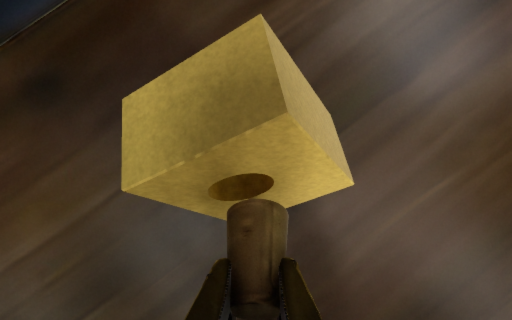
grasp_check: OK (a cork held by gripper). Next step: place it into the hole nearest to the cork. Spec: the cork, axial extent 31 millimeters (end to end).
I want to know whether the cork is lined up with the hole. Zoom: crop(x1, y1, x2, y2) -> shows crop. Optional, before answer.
crop(130, 90, 360, 320)
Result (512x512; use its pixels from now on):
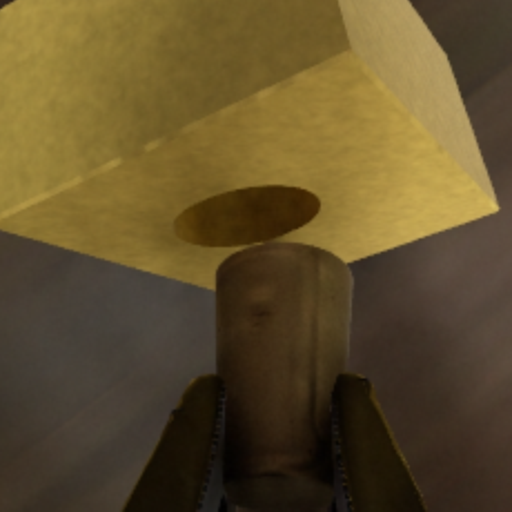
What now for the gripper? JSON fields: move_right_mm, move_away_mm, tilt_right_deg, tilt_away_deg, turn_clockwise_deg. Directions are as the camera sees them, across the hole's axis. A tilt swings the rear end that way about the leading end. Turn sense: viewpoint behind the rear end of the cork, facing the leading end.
{"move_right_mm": -3.9, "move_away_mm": -0.3, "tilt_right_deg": 11, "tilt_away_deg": 15, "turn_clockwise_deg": 0}
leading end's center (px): x=284, y=279
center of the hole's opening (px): x=247, y=218
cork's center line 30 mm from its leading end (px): x=279, y=488
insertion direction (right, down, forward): [-0.18, -0.88, 0.44]
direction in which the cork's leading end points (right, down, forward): [0.02, -0.75, 0.66]
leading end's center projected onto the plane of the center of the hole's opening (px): x=271, y=214
